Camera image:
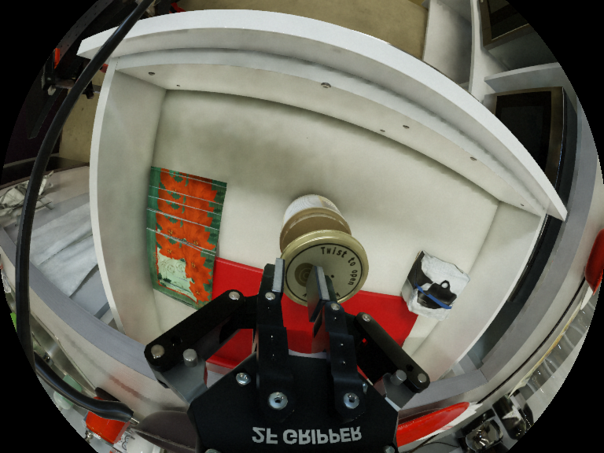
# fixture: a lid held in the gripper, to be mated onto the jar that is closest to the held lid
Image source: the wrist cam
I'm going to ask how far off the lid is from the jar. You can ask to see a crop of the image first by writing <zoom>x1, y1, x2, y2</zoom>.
<zoom>240, 170, 410, 340</zoom>
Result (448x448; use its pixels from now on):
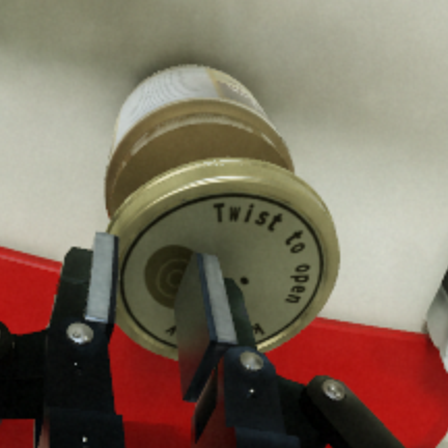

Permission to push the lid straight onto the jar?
No. Swing the lid's rear end 6° toward the camera, pivoting on its leading end. Move the lid 2.8 mm toward the camera. Then push it straight on.

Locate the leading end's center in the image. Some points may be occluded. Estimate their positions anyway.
(219, 264)

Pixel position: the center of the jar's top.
(205, 213)

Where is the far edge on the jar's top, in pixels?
(221, 290)

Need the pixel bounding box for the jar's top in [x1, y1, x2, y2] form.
[110, 122, 298, 292]

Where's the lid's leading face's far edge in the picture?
(236, 345)

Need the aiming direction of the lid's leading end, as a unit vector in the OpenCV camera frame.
[-0.05, -0.43, 0.90]

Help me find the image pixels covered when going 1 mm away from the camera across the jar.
2.6

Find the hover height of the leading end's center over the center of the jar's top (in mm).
30.1 mm

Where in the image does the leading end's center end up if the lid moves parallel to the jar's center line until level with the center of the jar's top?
(210, 220)

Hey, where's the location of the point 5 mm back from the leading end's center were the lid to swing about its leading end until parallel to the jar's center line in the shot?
(221, 273)
